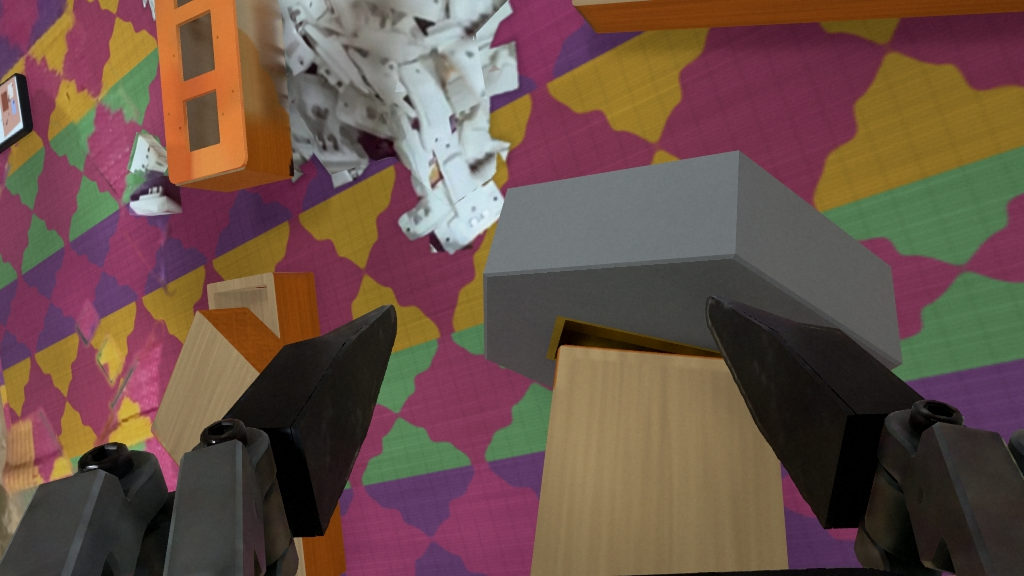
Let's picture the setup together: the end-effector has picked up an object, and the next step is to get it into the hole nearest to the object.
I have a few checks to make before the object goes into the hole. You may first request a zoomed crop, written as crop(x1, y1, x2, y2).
crop(500, 176, 900, 576)
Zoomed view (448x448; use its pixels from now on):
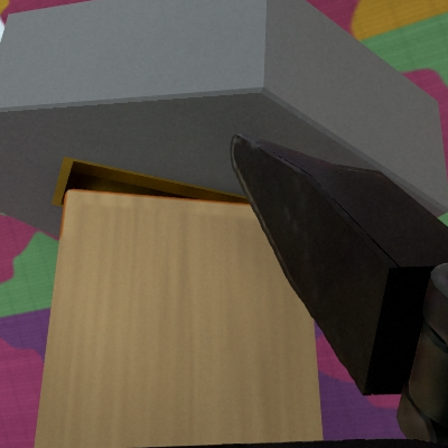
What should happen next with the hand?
Swing the object's tail end 4° to the left, pivoting on its leading end. Roll it 10° clockwise, as seen from its tail end. Shift the object 1.3 mm to the left and 1.2 mm nearer to the camera. Then slide it straight in.
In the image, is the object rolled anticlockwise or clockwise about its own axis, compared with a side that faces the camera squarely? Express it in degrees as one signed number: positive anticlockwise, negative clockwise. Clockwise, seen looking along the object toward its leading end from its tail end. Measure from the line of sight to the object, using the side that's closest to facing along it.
-4
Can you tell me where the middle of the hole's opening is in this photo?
(173, 208)
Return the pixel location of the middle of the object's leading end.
(175, 219)
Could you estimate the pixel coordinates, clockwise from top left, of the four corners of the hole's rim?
(73, 160), (309, 212), (260, 249), (60, 204)
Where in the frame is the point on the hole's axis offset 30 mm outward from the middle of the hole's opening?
(164, 290)
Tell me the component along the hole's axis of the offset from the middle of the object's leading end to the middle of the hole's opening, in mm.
3.6
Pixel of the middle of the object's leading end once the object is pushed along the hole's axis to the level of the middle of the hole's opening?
(176, 210)
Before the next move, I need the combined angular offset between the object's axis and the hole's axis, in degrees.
4
